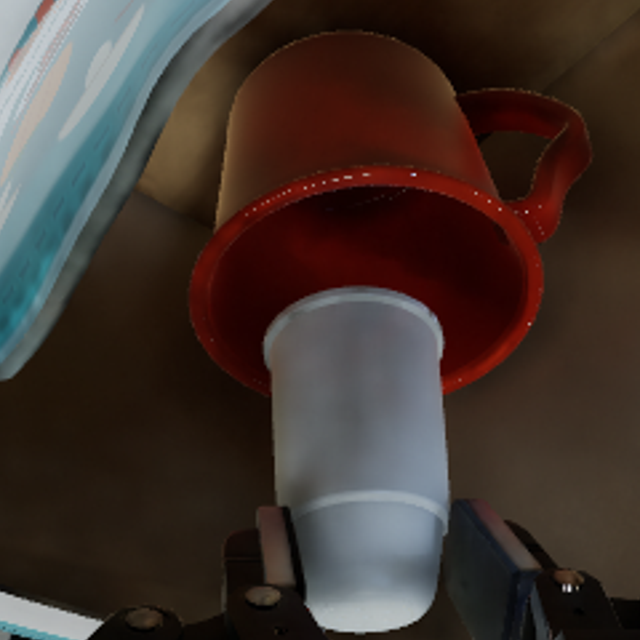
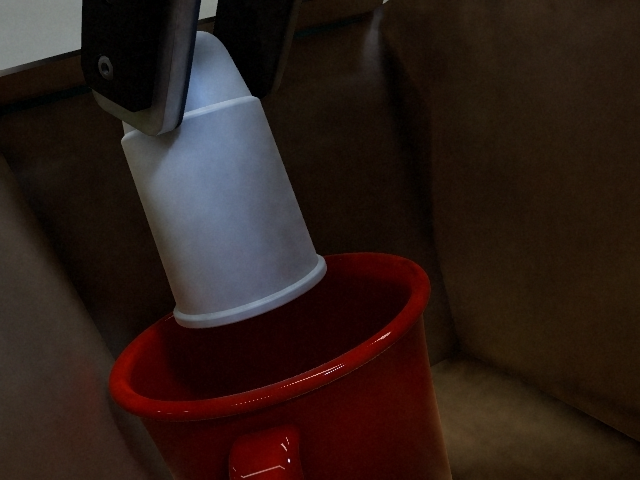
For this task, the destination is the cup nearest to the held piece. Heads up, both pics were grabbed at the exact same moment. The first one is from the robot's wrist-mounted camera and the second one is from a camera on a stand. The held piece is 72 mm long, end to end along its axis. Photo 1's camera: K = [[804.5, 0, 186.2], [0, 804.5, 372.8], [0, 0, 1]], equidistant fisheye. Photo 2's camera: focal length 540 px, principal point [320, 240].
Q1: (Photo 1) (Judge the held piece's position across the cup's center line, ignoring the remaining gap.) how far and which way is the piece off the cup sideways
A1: 4.6 mm left
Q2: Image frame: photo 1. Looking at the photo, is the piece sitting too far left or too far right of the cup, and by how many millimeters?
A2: Too far left, 4.6 mm
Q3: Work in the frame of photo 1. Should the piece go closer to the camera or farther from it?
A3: Closer
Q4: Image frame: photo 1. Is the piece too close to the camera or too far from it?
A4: Too far
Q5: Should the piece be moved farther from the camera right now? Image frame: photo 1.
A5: No
